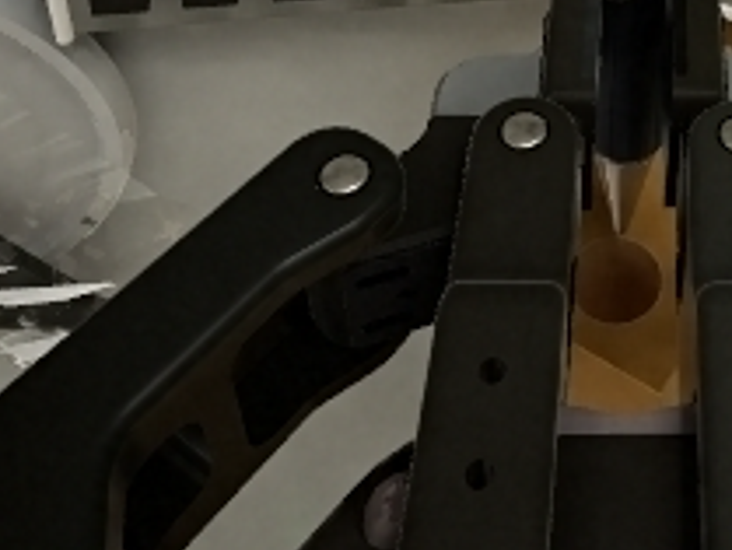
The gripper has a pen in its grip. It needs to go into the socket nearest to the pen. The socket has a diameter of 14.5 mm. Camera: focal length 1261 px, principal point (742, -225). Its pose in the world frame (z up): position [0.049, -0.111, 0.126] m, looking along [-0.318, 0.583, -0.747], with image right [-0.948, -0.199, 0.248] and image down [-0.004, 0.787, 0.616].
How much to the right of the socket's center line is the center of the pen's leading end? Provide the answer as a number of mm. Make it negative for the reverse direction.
0.0

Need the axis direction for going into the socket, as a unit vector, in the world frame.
[-0.09, 1.00, 0.00]

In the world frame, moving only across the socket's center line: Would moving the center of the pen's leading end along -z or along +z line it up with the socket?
+z

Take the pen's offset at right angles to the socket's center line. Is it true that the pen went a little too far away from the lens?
Yes

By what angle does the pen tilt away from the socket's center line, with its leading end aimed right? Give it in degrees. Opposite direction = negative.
+2

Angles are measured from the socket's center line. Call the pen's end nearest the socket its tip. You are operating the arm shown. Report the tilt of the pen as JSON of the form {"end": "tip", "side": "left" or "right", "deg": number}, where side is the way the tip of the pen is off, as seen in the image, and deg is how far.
{"end": "tip", "side": "right", "deg": 2}

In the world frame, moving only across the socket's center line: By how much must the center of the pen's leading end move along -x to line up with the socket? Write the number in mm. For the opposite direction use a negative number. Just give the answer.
-2.1

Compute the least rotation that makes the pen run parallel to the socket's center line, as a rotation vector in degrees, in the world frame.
[-11, -1, 1]

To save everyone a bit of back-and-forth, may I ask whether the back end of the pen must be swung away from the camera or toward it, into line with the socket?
Toward

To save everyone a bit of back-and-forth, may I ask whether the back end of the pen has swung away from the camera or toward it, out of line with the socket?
Away
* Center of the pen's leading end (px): (620, 231)
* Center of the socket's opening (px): (615, 280)
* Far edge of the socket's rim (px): (619, 238)
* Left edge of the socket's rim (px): (569, 276)
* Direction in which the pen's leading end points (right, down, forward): [-0.08, 0.89, 0.44]
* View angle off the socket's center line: 30 deg
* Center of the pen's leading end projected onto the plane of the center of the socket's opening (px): (620, 234)
